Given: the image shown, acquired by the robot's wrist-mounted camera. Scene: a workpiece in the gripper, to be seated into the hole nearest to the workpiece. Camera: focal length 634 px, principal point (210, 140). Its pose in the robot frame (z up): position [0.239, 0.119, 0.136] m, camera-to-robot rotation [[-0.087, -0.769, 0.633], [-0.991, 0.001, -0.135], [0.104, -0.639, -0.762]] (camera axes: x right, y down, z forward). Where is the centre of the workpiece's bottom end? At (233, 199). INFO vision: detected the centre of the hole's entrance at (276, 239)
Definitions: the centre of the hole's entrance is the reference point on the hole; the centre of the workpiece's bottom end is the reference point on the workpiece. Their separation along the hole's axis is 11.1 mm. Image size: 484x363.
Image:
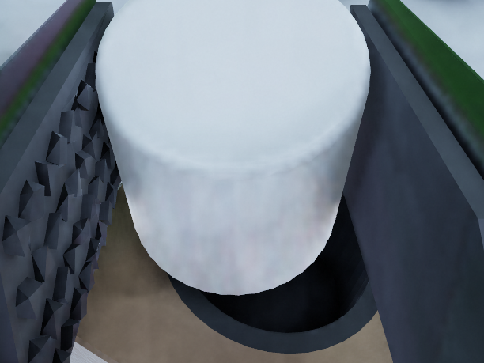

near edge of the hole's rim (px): (253, 327)
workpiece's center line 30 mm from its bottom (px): (231, 74)
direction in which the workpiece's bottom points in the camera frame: [0.04, 0.55, 0.84]
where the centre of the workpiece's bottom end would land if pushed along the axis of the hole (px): (224, 237)
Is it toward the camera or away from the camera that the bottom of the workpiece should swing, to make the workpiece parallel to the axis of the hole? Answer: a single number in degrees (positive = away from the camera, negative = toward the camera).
-9
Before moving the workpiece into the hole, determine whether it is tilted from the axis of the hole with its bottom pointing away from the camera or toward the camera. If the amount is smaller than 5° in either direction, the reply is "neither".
away
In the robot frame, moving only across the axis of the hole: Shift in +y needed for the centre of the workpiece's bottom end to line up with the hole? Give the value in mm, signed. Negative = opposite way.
-9
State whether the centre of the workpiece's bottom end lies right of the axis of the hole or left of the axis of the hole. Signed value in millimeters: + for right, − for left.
-8
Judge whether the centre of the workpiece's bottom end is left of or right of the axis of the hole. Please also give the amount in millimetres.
left, 8 mm
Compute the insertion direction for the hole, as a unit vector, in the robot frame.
[0.00, 0.00, -1.00]
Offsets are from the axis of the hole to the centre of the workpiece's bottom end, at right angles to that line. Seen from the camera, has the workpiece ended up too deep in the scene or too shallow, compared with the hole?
Too shallow
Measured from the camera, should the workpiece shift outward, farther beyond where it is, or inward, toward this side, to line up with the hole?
Outward
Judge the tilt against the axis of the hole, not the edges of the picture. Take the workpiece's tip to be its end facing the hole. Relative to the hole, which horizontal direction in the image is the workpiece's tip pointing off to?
Right
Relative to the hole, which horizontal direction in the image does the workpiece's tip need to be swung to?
Left
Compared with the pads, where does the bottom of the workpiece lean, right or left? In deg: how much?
right, 1°
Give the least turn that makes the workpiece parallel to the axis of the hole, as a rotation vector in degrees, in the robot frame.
[9, 6, 0]
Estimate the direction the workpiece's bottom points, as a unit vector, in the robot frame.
[0.11, -0.15, -0.98]
